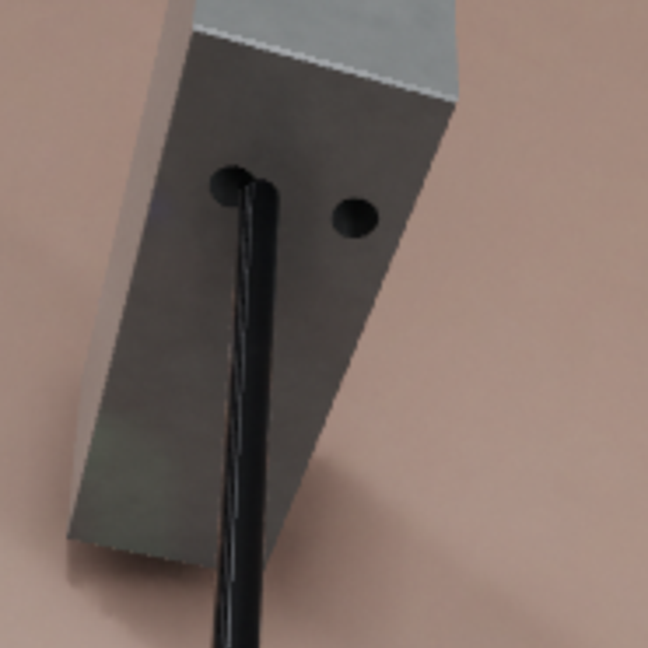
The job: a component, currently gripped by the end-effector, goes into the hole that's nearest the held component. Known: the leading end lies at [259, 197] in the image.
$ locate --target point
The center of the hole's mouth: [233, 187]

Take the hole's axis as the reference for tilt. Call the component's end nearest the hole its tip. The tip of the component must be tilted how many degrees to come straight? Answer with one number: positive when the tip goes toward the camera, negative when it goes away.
+3.0°
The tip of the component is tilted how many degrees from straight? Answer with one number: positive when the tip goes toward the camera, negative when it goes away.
-3.0°
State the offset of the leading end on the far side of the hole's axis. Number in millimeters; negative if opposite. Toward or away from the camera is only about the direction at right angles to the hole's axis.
-3.4
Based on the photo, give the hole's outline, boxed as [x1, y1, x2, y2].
[209, 166, 257, 207]
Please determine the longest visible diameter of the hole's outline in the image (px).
49 px
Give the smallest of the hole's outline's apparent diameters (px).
42 px
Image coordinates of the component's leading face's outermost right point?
[279, 198]
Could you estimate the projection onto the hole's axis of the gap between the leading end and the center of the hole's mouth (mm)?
6.0 mm
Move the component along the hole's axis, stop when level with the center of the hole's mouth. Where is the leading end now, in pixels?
[260, 168]
